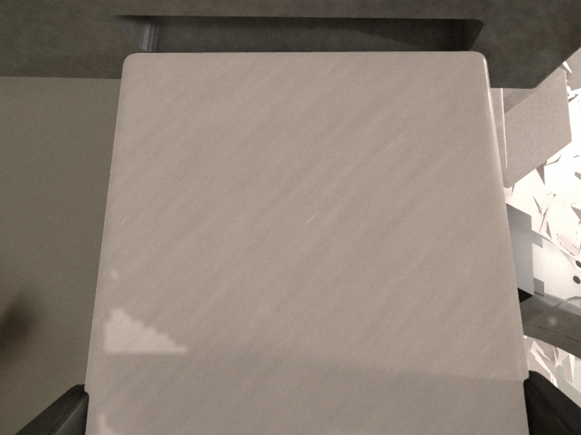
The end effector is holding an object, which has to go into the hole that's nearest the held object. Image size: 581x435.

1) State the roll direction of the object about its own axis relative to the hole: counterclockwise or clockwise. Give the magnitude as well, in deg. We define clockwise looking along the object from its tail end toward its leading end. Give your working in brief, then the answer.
Across its leading end, its midline runs from (136, 66) to (473, 64)
Matched to the hole, that would run from (142, 72) to (478, 57)
So it's rolled about 5° clockwise
So: 5° clockwise

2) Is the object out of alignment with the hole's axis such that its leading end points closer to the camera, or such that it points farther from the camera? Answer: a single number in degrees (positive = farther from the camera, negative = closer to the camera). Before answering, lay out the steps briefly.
If it were straight, the object would be seen about 68° from end-on
It's seen about 63° from end-on
Its tail end leans 68 - 63 = 5° closer to the camera, so its leading end points farther from the camera
So: 5

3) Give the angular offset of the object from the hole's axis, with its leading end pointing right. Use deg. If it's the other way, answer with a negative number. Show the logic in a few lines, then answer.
Leading end at (306, 65)
50 mm back along its center line: (308, 276)
If it were straight, that would be at (293, 275)
The difference has a component of 14.2 px right
At about 4.57 px/mm, that's 14.2 / 4.57 = 3.1 mm
Its tail end leans asin(3.1 / 50) = 4° that way, so its leading end points left
So: -4

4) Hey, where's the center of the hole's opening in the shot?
(295, 37)

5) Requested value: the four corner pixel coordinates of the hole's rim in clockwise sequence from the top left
(105, 14), (487, 19), (465, 58), (144, 52)

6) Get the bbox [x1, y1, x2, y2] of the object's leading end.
[123, 47, 486, 80]

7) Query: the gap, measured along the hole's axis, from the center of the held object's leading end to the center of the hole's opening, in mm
7.2

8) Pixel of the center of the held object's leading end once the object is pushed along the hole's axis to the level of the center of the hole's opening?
(308, 38)

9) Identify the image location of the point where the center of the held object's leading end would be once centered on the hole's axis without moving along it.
(293, 64)
